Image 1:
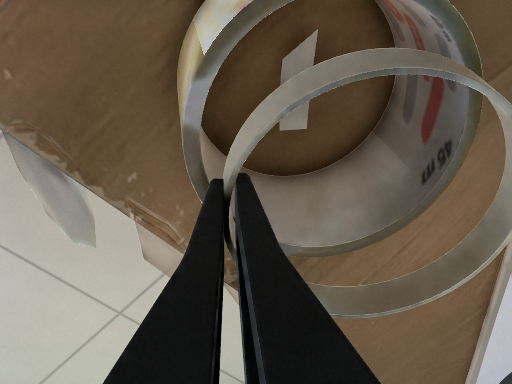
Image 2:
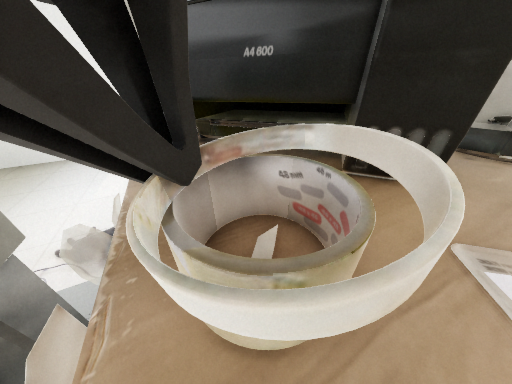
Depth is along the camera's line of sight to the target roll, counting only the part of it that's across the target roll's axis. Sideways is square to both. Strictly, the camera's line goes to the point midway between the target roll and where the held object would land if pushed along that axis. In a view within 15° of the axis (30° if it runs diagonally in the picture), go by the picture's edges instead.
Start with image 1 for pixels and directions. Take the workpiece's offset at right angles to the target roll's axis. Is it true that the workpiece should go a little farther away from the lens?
No
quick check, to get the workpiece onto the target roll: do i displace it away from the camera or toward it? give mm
toward the camera, 16.7 mm
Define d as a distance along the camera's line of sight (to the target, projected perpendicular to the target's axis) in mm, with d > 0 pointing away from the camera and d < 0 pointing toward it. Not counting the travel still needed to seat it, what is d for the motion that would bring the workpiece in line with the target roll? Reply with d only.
-16.7
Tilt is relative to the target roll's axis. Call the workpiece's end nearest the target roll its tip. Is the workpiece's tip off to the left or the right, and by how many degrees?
The right, 8°
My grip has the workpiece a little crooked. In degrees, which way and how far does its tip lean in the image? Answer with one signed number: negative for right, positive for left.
-8°
